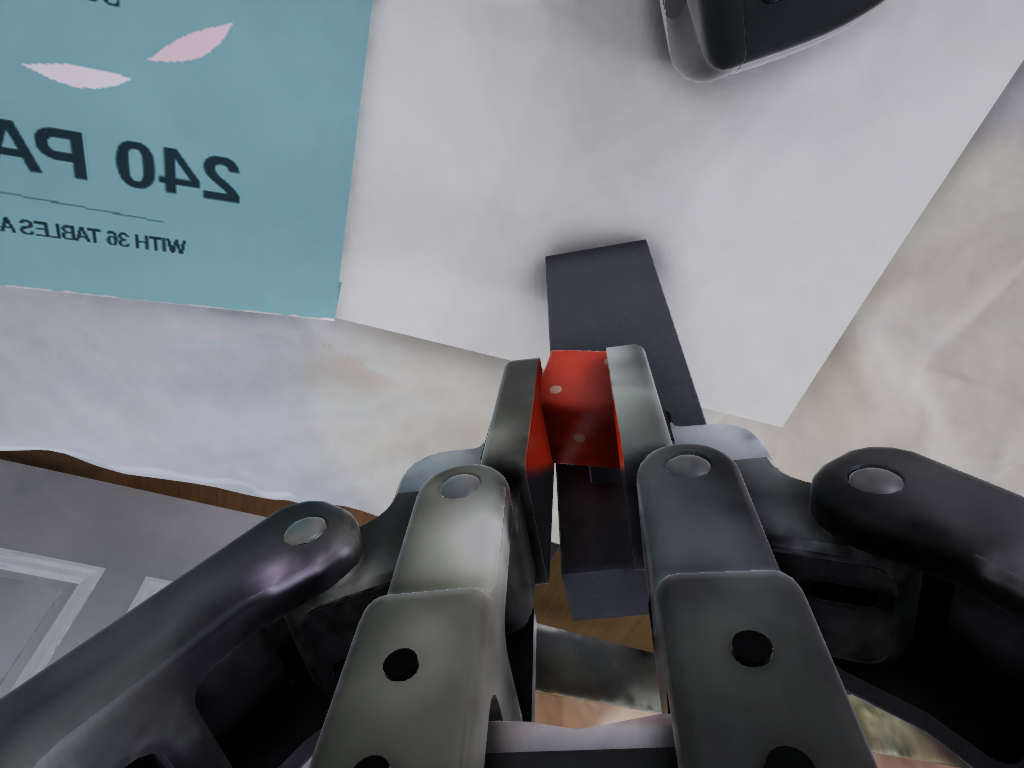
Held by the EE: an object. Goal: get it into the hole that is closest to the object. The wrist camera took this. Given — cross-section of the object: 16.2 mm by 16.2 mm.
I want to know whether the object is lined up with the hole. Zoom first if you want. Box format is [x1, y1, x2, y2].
[440, 330, 700, 590]
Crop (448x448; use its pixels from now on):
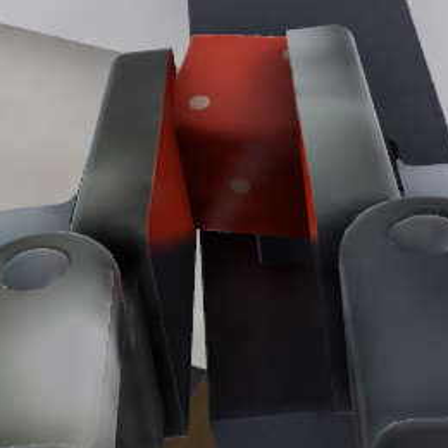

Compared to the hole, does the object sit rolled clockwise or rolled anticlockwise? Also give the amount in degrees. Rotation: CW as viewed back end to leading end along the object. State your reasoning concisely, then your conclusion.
Across its leading end, its midline runs from [193, 181] to [331, 191]
Matched to the hole, that would run from [192, 194] to [331, 178]
So it's rolled about 15° clockwise
So: 15 degrees clockwise

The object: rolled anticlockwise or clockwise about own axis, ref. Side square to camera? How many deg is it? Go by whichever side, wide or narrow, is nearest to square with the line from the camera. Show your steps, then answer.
Across its leading end, its midline runs from [193, 181] to [331, 191]
Square to the camera, that would run from [192, 194] to [331, 177]
So it's rolled about 16° clockwise
So: 16 degrees clockwise

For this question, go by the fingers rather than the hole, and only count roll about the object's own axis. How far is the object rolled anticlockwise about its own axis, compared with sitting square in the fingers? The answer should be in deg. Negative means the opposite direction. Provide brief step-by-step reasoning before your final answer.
Across its leading end, its midline runs from [193, 181] to [331, 191]
Square in the fingers, that would run from [192, 193] to [331, 179]
So it's rolled about 14° clockwise
So: -14

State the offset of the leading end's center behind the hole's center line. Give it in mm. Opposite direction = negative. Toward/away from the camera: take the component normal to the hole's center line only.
-0.7

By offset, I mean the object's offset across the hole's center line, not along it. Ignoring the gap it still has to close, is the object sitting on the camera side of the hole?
Yes
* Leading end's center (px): [261, 186]
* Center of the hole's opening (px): [330, 199]
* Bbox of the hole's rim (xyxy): [247, 137, 425, 267]
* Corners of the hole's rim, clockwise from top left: [247, 157], [395, 137], [425, 247], [258, 267]
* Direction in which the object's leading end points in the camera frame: [0.17, 0.76, 0.63]
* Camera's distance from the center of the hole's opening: 13.0 cm
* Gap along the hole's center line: 4.2 mm
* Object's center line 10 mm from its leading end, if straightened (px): [250, 121]
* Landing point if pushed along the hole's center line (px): [265, 211]
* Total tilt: 1 degree
